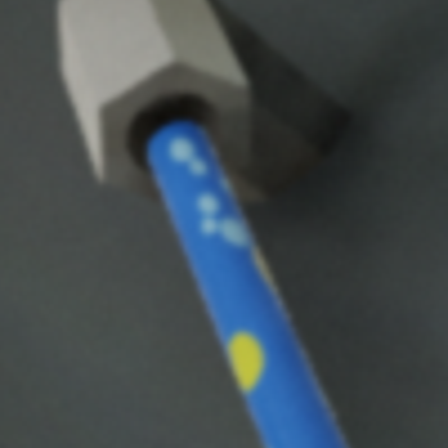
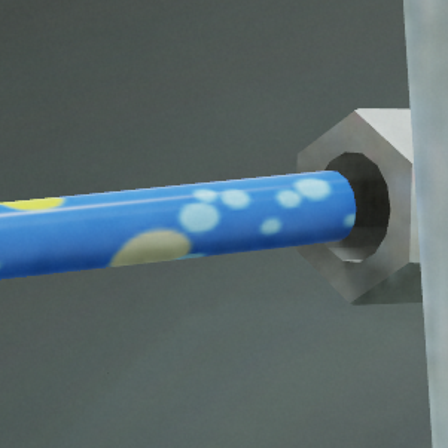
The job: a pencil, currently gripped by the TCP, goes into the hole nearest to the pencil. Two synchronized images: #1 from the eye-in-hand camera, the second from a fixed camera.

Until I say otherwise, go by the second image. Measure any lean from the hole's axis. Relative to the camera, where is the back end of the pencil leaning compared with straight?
Away from the camera
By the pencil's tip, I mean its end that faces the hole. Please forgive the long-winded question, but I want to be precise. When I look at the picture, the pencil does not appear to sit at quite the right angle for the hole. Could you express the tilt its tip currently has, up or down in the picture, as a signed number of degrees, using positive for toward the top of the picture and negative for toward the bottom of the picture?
+4°
